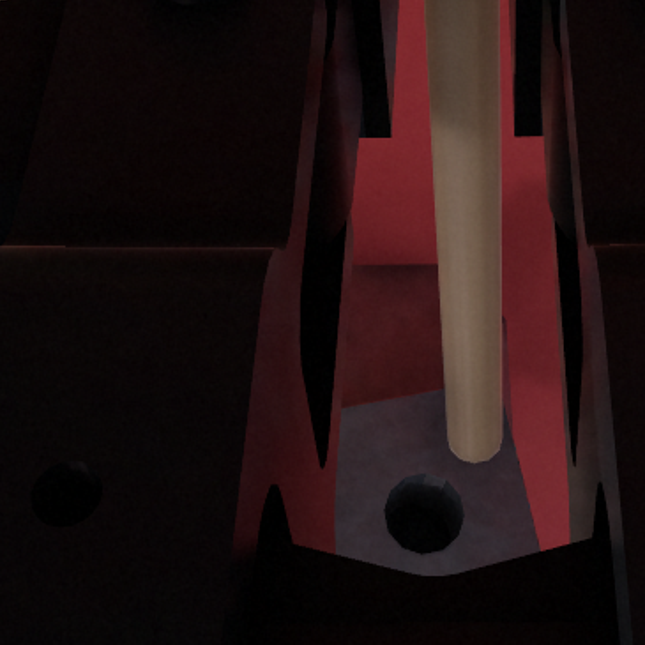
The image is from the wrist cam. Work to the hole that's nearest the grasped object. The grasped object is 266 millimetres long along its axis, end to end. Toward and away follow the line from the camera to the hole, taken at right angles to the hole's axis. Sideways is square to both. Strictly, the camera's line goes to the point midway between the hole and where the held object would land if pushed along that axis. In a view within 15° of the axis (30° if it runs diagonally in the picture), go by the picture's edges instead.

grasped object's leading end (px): (475, 440)

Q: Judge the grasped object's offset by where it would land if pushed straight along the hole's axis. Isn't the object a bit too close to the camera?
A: No

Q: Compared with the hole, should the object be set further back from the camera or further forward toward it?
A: Further forward

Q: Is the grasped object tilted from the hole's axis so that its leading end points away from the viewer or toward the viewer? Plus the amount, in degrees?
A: toward, 9.8 degrees

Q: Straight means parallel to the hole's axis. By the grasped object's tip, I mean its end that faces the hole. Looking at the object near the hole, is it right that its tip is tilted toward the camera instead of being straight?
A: Yes
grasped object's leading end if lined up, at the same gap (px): (430, 496)
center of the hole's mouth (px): (424, 513)
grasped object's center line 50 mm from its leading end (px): (467, 196)
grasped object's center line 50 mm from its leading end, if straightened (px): (532, 298)
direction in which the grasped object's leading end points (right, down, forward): [0.02, 0.65, 0.76]
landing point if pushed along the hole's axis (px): (467, 458)

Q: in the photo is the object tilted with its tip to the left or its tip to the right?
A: right

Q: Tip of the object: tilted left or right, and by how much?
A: Right by 11.1°
